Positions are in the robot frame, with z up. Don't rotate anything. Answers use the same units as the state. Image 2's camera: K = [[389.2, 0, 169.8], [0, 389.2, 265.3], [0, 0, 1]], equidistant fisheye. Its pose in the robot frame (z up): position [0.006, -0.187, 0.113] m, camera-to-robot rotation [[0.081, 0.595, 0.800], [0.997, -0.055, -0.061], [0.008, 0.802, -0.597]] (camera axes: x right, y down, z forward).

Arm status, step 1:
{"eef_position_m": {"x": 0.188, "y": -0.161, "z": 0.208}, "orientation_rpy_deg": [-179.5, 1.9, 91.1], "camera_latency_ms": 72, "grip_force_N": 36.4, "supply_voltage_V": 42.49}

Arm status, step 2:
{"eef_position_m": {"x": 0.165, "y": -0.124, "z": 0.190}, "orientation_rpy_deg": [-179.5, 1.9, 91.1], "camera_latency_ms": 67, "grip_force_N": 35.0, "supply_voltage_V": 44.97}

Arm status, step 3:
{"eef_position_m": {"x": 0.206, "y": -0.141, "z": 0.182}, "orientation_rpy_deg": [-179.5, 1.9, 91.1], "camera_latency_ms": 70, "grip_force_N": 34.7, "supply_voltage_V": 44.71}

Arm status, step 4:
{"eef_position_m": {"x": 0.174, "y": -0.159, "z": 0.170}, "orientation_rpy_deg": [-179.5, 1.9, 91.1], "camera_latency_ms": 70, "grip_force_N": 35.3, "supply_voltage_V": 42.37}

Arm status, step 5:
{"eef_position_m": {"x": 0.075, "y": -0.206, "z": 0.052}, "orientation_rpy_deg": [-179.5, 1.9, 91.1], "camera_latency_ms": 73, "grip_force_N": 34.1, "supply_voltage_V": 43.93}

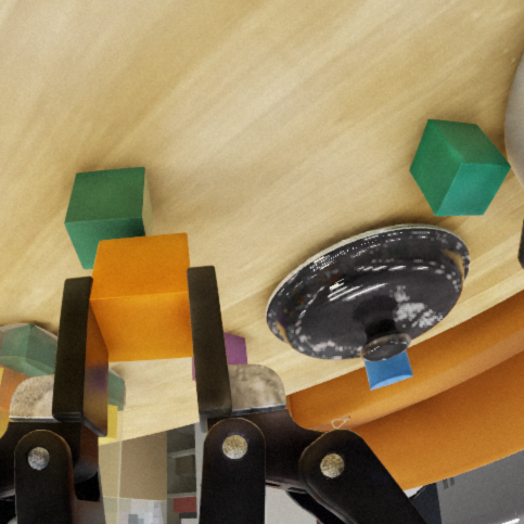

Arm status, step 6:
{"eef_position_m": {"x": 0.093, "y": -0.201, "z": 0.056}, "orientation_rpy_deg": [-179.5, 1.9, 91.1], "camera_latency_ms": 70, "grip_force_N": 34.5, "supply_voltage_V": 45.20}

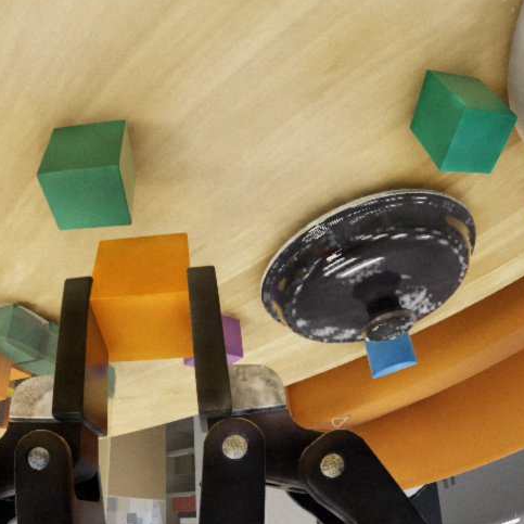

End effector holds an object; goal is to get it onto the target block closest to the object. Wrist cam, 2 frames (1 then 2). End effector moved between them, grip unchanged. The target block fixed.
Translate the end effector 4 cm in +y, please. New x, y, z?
{"x": 0.093, "y": -0.161, "z": 0.056}

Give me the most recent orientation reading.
[-179.5, 1.9, 91.1]
